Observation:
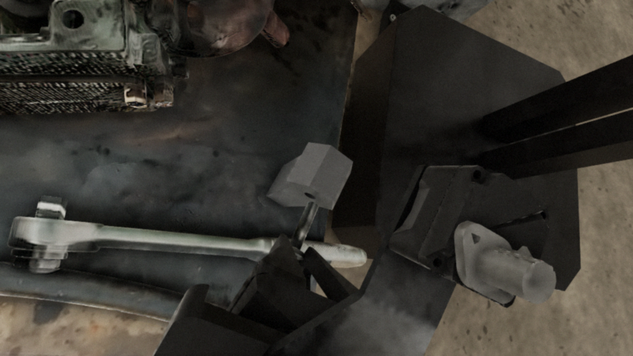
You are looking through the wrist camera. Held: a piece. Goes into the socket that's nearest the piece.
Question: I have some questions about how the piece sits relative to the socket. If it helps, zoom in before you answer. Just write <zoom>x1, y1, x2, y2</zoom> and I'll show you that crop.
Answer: <zoom>260, 170, 360, 270</zoom>
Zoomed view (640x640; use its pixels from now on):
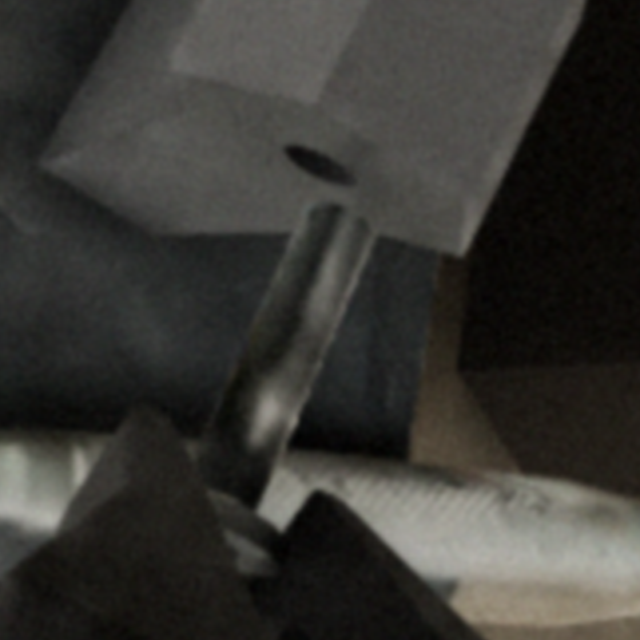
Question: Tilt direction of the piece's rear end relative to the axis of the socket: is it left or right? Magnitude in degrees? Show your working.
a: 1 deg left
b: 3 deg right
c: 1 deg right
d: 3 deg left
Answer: Leading end at x=342, y=218
30 mm back along its center line: x=227, y=479
If it were straight, that would be at x=208, y=477
The difference has a component of 17.7 px right
At about 10.15 px/mm, that's 17.7 / 10.15 = 1.7 mm
Its rear end leans asin(1.7 / 30) = 3° that way, so its leading end points left
Answer: b
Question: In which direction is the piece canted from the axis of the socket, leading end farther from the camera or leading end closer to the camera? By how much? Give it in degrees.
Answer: farther, 7 deg
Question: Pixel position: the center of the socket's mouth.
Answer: x=320, y=166
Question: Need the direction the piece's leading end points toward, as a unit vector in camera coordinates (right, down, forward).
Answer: [0.37, -0.82, 0.44]
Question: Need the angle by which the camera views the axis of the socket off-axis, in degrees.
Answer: 74 deg
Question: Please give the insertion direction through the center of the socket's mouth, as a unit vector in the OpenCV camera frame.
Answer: [0.44, -0.84, 0.32]
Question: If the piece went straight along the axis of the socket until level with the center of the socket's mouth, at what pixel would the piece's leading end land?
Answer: x=359, y=185
